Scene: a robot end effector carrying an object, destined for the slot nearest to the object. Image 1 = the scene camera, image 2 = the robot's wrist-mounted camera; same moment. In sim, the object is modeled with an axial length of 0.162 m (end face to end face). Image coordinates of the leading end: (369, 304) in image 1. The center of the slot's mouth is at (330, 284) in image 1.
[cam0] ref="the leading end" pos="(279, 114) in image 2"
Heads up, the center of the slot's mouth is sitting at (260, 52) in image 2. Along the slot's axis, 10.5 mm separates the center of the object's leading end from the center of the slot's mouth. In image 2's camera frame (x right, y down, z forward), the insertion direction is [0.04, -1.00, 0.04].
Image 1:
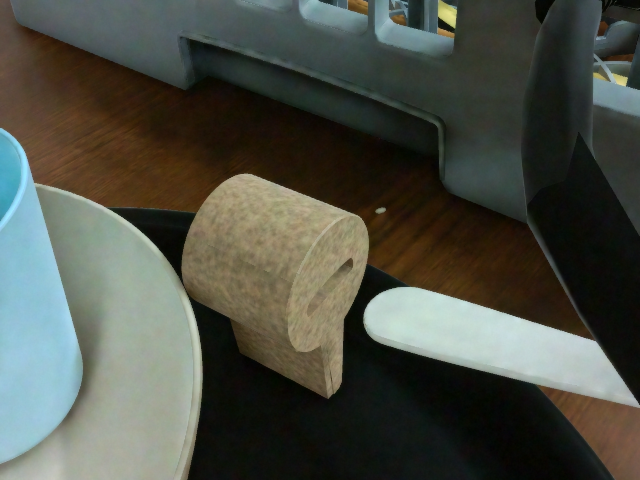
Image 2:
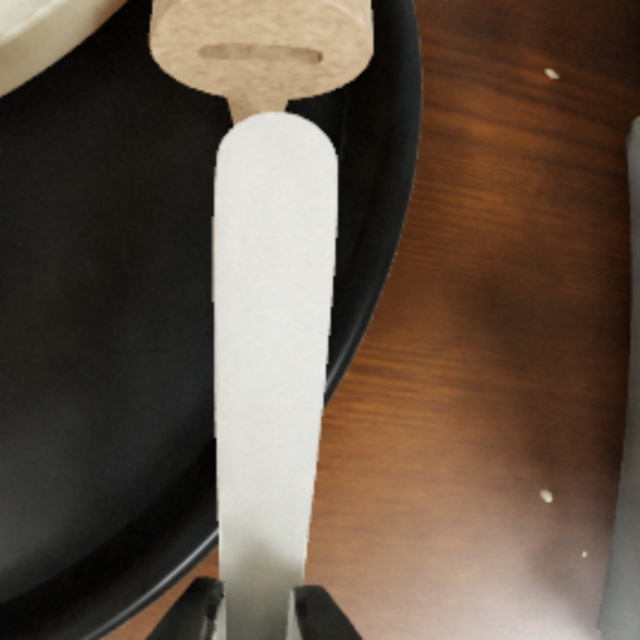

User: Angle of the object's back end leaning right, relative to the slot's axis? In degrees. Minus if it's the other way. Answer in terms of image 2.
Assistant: -1
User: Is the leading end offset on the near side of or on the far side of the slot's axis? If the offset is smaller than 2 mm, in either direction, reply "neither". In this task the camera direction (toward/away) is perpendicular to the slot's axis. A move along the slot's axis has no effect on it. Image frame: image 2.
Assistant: far side
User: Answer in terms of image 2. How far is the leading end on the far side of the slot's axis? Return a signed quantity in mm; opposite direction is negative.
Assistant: 6.0
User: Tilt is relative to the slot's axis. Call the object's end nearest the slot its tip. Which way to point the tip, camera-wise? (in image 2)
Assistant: Toward the camera.
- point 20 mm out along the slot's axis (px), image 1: (392, 312)
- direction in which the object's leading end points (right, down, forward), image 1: [-0.80, -0.21, 0.56]
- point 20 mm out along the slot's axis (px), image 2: (257, 146)
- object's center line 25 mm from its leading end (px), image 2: (275, 229)
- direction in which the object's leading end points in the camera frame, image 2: [0.05, -0.98, 0.21]
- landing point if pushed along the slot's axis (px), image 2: (280, 68)
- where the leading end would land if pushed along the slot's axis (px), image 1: (339, 290)
